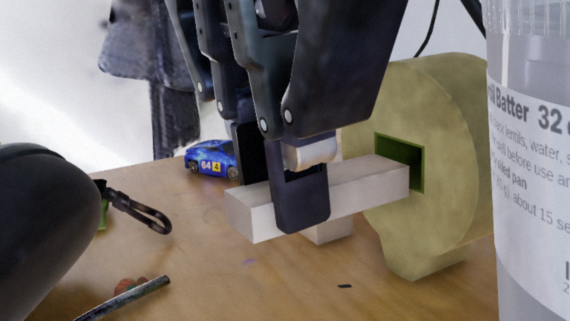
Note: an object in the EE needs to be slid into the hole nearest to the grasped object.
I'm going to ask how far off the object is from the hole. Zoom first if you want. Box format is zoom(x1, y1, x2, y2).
zoom(140, 0, 450, 310)
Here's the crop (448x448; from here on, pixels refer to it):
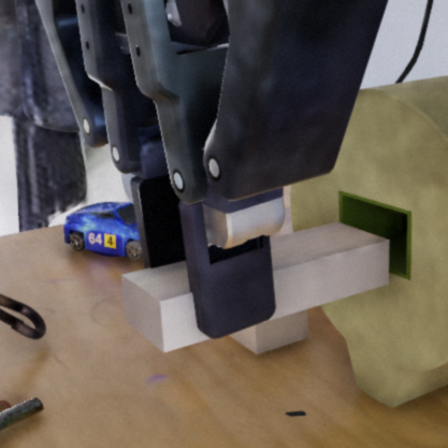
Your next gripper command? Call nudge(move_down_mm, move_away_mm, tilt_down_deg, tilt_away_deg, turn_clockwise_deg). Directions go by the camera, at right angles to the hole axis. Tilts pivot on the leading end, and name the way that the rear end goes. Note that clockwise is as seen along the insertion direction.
nudge(-4.6, -3.8, 1, 0, 0)
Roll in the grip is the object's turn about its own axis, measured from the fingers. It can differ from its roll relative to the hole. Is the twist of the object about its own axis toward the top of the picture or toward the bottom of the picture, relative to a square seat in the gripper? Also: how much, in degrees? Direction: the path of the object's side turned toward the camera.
1 deg up
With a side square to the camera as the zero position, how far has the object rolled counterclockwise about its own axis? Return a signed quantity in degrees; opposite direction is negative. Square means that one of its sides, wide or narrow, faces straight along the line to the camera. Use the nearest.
-25
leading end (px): (362, 251)
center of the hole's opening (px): (373, 233)
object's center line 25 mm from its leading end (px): (297, 269)
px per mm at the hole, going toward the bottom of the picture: 3.2
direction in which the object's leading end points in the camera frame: [0.86, -0.20, 0.46]
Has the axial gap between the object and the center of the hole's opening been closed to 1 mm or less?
no
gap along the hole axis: 3.0 mm
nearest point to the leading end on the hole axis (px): (365, 235)
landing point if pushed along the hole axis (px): (369, 249)
